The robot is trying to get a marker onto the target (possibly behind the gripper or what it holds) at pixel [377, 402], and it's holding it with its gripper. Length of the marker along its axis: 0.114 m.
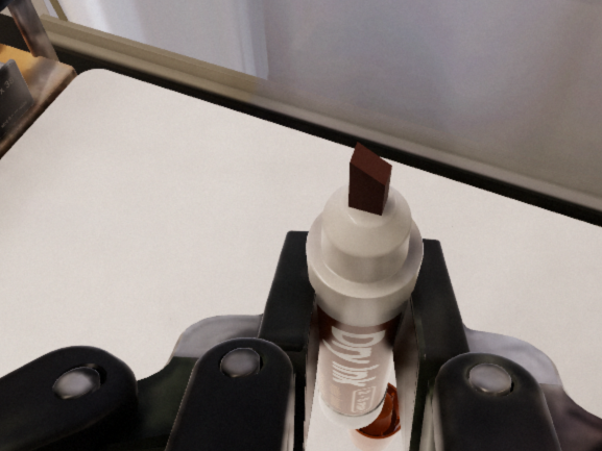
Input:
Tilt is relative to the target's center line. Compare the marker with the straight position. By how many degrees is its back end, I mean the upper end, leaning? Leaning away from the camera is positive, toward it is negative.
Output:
-5°

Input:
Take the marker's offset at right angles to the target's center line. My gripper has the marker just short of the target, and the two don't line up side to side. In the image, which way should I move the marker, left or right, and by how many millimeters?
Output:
Right, 7.5 mm

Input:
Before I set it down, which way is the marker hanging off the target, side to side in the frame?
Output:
Left

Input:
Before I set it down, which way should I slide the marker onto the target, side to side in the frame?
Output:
Right

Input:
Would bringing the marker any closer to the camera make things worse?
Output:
Yes

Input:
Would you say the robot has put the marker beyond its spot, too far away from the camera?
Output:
No

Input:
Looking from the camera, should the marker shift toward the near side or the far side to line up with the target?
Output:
Far side
